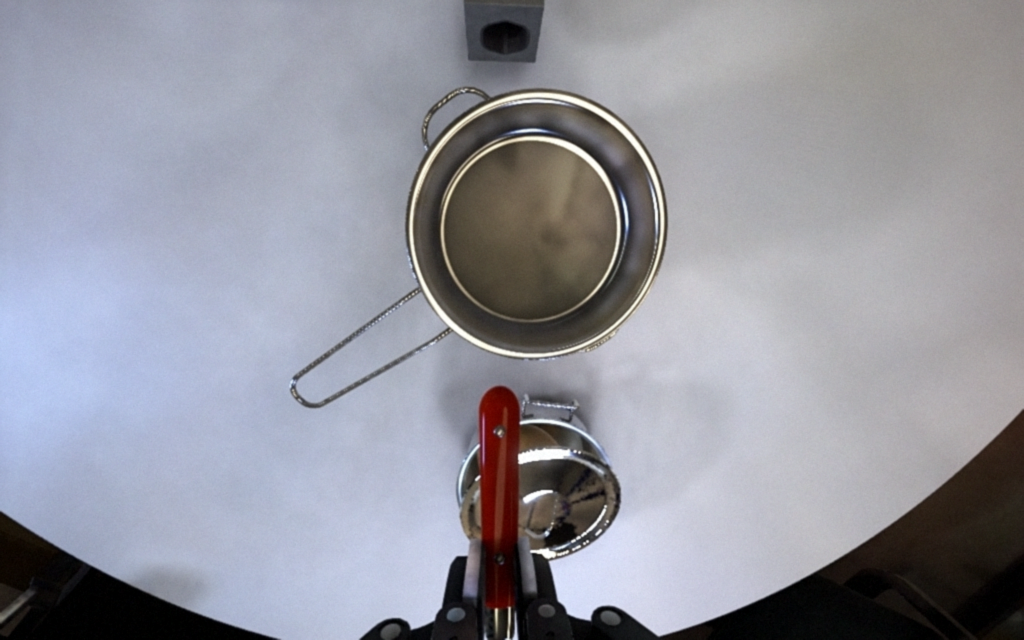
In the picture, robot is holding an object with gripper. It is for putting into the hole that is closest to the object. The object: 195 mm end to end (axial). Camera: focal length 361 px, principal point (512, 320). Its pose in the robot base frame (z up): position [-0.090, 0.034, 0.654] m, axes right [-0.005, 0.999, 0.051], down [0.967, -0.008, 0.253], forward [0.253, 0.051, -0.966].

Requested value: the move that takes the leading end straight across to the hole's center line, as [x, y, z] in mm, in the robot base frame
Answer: [-0.8, 3.8, 2.4]

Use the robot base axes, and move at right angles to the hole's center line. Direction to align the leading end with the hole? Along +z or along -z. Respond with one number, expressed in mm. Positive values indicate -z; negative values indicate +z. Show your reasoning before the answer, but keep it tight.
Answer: Move right ≈ 3.9 mm, along [-0.01, 1.00, 0.03]
Move to the far side ≈ -2.4 mm, along [0.31, 0.03, -0.95]
z: 3.9 × 0.03 + -2.4 × -0.95 = 2.4 mm
Final answer: -2.4

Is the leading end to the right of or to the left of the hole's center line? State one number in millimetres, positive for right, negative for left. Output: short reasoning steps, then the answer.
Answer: Leading end at (499, 385), hole at (505, 38)
Gap along the axis ≈ 152.7 mm
Pushed straight in, it lands at (496, 42)
Its miss has a component of 8.6 px left
Scale that way ≈ 2.24 px/mm
Offset = 8.6 / 2.24 = 3.8 mm
Final answer: -3.8

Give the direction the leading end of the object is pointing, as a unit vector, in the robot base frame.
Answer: [-0.95, 0.01, -0.30]

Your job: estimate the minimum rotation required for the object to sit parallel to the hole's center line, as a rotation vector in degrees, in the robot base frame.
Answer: [0, 0, 0]

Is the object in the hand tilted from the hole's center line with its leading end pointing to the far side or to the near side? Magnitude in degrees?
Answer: 0°

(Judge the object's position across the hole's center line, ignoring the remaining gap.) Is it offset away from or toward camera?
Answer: Away

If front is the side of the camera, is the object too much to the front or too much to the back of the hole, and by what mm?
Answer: Too much to the back, 2.4 mm.
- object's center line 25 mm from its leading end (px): (499, 445)
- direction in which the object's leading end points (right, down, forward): [0.00, -1.00, 0.05]
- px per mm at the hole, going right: 2.3
